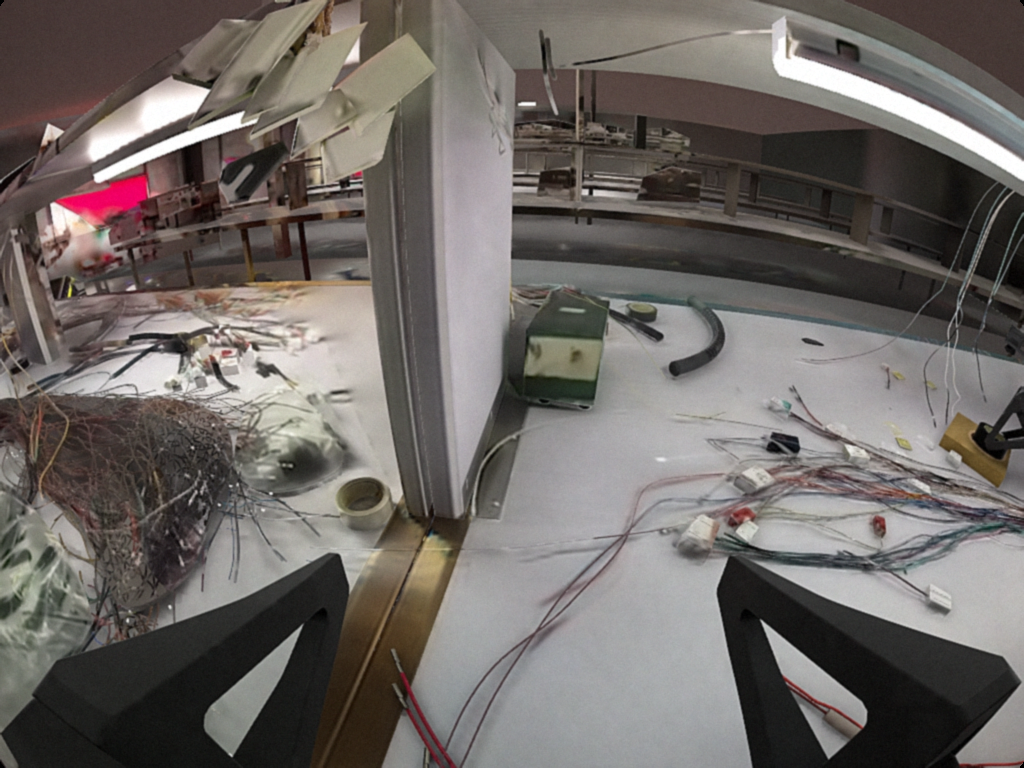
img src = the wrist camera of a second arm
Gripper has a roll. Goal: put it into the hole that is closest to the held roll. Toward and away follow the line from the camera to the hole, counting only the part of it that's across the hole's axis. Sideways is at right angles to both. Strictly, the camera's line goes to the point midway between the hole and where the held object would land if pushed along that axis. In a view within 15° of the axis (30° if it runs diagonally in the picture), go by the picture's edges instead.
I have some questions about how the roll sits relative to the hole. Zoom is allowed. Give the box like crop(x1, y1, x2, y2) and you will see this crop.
crop(924, 400, 1024, 500)
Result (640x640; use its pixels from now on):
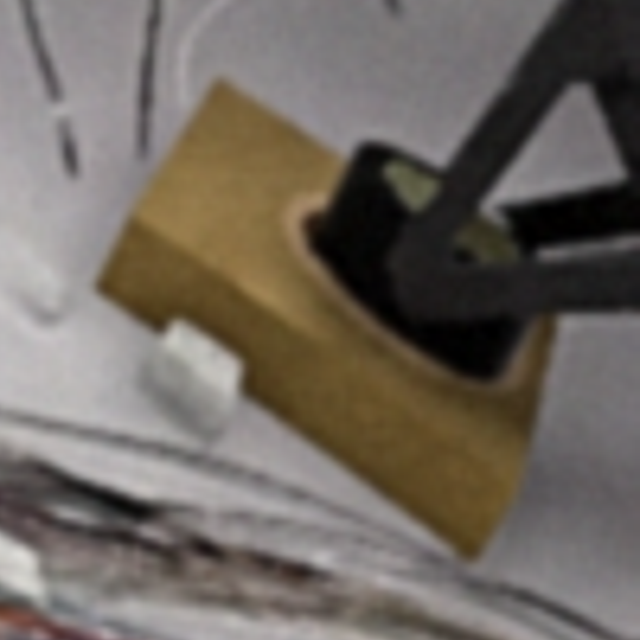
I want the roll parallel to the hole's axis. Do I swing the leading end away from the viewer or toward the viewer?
away
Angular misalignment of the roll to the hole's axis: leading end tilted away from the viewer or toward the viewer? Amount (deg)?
5° toward
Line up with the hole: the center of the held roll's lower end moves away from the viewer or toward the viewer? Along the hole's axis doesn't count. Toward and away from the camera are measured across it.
away
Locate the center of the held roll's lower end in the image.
(409, 303)
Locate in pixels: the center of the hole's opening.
(406, 289)
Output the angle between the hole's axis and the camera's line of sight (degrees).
71
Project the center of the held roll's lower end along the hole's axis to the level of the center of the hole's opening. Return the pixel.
(404, 312)
